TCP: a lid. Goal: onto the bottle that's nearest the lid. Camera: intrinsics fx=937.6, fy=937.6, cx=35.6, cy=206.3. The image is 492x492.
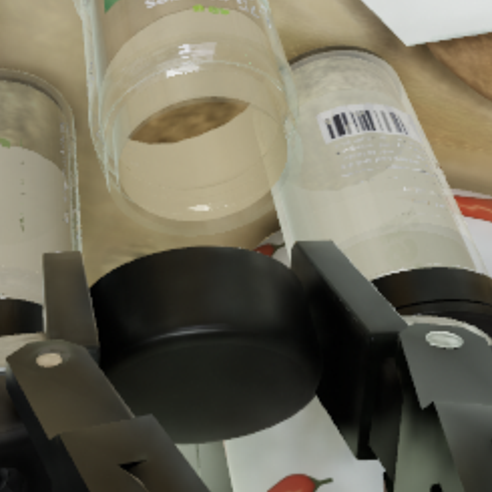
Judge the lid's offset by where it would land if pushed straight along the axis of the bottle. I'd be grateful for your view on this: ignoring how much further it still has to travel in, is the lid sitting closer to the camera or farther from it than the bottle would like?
farther
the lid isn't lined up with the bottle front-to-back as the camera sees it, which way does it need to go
forward, toward the camera
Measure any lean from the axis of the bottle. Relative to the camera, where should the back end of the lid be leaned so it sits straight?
Toward the camera
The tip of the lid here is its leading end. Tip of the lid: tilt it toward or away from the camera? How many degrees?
Away, 5.9°
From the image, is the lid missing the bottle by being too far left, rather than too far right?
Yes
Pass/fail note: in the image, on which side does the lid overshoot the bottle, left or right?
Left
